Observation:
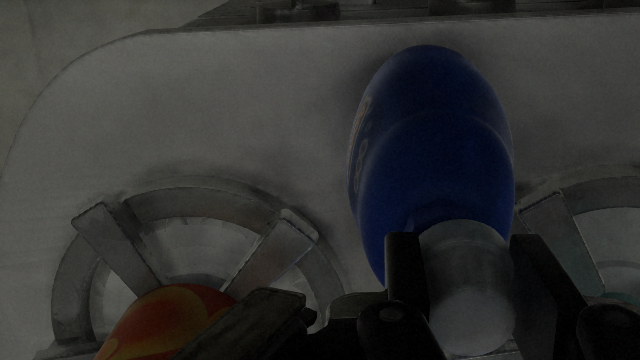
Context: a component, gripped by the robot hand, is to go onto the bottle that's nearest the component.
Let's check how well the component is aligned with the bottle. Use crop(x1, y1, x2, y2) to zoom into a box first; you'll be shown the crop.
crop(360, 160, 560, 360)
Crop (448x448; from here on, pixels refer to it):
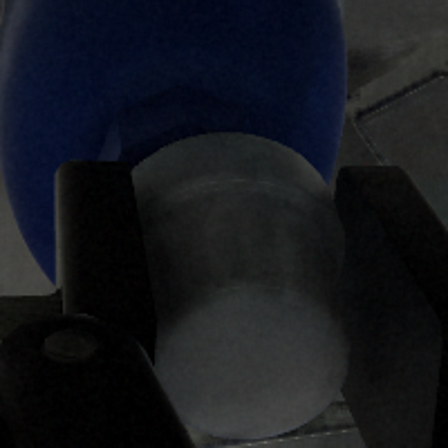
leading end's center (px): [219, 229]
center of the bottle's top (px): [188, 205]
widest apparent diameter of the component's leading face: 233 px
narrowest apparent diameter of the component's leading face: 191 px
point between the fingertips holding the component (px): [224, 249]
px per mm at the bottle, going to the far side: 8.4
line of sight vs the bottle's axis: 25°
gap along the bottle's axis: 2.9 mm
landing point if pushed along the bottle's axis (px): [216, 218]
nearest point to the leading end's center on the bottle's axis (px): [190, 216]
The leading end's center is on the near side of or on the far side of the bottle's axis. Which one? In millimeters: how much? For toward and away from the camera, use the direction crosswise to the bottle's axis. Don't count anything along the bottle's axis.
far side, 2.2 mm
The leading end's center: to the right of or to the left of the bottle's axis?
right
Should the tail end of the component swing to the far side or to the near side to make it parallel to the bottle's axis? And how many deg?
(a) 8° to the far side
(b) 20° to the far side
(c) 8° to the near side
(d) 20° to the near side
c
